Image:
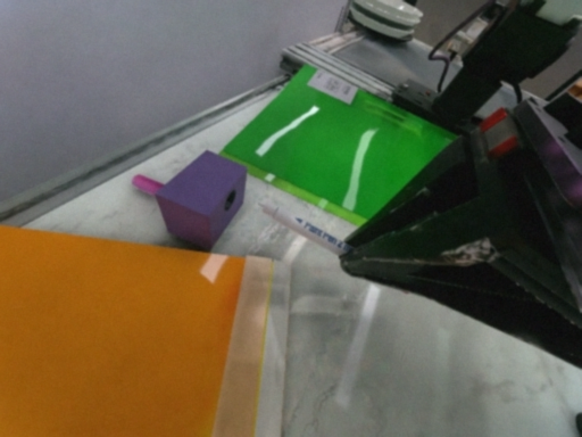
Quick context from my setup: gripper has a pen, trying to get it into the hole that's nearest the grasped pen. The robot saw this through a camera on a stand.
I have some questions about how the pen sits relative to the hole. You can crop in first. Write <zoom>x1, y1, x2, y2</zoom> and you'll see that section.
<zoom>190, 110, 310, 230</zoom>
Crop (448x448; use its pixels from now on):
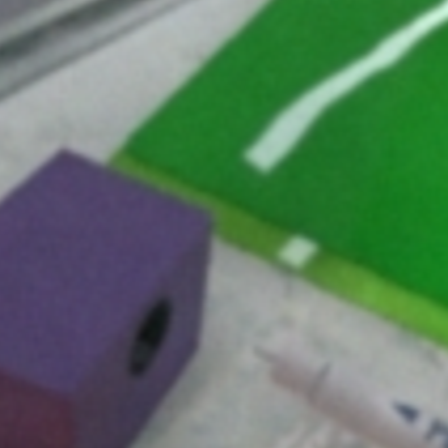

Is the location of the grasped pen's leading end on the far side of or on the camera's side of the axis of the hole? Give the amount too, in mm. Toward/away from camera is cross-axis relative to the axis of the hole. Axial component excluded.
Can't tell exactly from this view: somewhere between 11.0 mm to the camera's side and 0.0 mm. A closer look or another angle would help.

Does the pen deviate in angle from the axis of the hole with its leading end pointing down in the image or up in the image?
Up

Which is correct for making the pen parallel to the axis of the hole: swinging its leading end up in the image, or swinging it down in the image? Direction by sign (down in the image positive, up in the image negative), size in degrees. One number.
6
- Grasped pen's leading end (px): (253, 345)
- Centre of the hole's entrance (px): (151, 337)
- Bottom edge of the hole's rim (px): (136, 372)
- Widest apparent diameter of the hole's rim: 75 px
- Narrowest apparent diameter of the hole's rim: 23 px
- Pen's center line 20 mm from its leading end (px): (354, 401)
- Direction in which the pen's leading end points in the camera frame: [-0.87, -0.48, 0.06]

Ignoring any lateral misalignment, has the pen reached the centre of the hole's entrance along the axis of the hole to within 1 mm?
No
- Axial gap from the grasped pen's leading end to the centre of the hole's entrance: 18.8 mm
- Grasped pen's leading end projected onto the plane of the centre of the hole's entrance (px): (153, 302)
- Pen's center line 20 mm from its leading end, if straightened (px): (360, 391)
